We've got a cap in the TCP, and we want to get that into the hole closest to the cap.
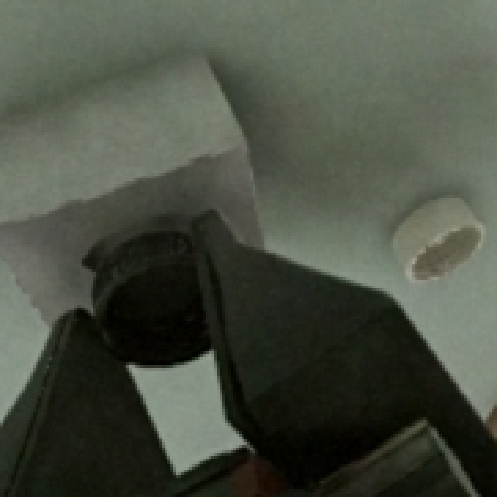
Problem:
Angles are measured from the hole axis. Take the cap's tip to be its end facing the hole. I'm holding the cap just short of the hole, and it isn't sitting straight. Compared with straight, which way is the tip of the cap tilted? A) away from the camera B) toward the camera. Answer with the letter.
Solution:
A
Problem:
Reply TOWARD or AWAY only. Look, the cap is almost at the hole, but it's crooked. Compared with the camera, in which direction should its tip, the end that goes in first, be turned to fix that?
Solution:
TOWARD
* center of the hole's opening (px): [151, 261]
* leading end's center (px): [158, 281]
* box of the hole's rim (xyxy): [79, 214, 220, 302]
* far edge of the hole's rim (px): [162, 296]
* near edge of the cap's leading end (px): [142, 230]
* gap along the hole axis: 5 mm
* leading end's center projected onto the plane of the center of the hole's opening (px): [151, 261]
